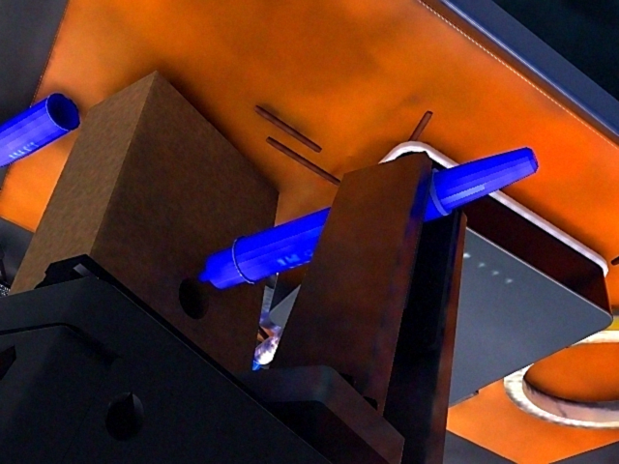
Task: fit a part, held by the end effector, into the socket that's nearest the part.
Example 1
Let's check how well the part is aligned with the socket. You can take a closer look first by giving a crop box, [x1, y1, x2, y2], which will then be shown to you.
[150, 210, 290, 350]
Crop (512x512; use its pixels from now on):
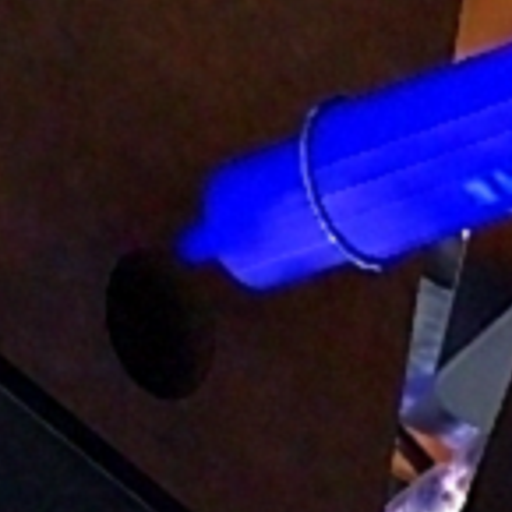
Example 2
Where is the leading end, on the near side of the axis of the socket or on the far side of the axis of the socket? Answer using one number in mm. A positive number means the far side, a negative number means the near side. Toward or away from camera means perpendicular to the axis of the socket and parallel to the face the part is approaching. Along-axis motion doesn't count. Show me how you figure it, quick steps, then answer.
Leading end at (180, 249), socket at (162, 321)
Gap along the axis ≈ 2.0 mm
Pushed straight in, it lands at (164, 254)
Its miss has a component of 21.9 px to the far side
Scale that way ≈ 7.4 px/mm
Offset = 21.9 / 7.4 = 3.0 mm
Answer: 3.0
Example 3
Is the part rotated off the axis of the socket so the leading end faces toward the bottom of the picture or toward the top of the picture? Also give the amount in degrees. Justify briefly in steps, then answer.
Leading end at (180, 249)
30 mm back along its center line: (448, 155)
If it were straight, that would be at (448, 164)
The difference has a component of 8.1 px toward the top of the picture
At about 11.96 px/mm, that's 8.1 / 11.96 = 0.7 mm
Its rear end leans asin(0.7 / 30) = 1° that way, so its leading end points toward the bottom of the picture
Answer: down, 1 degree
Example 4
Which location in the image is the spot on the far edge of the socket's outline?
(211, 305)
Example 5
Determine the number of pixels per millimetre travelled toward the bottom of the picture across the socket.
11.2
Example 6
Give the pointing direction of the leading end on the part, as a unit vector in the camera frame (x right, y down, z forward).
[-0.83, 0.30, 0.47]
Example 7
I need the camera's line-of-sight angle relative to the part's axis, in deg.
51 degrees
